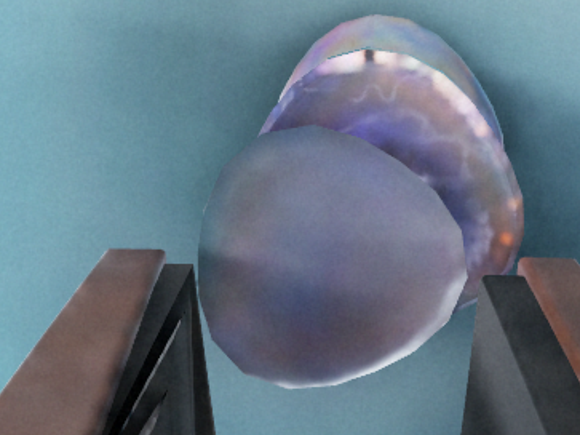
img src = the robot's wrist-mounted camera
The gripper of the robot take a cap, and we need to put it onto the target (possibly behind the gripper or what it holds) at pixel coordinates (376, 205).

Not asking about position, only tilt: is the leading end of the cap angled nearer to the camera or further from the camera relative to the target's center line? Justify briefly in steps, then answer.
If it were straight, the cap would be seen about 24° from end-on
It's seen about 17° from end-on
Its tail end leans 24 - 17 = 7° nearer to the camera, so its leading end points further from the camera
Answer: Further
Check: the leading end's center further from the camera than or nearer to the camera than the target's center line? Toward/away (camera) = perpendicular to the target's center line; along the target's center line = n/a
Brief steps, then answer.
Leading end at (324, 261), target at (376, 205)
Gap along the axis ≈ 4.9 mm
Pushed straight on, it lands at (330, 236)
Its miss has a component of 38.4 px further from the camera
Scale that way ≈ 11.88 px/mm
Offset = 38.4 / 11.88 = 3.2 mm
Answer: Further
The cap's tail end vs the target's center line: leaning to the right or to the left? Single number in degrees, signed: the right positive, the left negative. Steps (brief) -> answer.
Leading end at (324, 261)
10 mm back along its center line: (327, 305)
If it were straight, that would be at (310, 322)
The difference has a component of 14.4 px to the right
At about 15.73 px/mm, that's 14.4 / 15.73 = 0.9 mm
Its tail end leans asin(0.9 / 10) = 5° that way, so its leading end points to the left
Answer: 5
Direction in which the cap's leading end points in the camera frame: [0.00, -0.33, 0.94]
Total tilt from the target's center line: 9°
